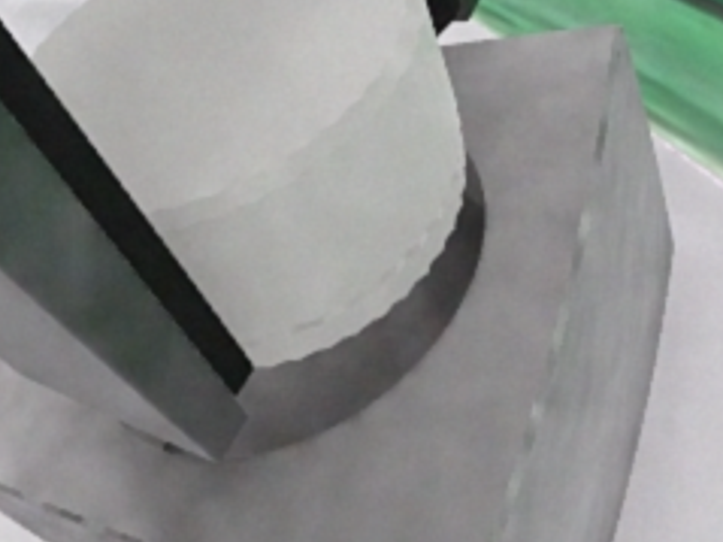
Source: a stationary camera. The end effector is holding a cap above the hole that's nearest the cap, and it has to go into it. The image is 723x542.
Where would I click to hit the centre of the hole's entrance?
(273, 260)

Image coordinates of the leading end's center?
(265, 196)

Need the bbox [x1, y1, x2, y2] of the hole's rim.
[94, 107, 485, 457]

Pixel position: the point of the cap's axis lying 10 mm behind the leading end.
(226, 120)

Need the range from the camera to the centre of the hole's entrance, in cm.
8.0 cm

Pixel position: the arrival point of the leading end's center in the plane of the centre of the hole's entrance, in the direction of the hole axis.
(291, 233)

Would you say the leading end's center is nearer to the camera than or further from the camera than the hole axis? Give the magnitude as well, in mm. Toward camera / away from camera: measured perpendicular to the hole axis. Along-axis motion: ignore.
1.8 mm further

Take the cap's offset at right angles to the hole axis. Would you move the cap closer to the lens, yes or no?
Yes

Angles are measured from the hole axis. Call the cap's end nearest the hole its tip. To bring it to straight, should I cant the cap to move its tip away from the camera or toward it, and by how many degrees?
Tip toward the camera, 8°

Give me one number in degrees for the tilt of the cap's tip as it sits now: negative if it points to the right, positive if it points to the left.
+6°

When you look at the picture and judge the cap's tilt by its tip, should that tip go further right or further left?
The tip should go further right.

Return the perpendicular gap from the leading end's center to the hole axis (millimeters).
3.5
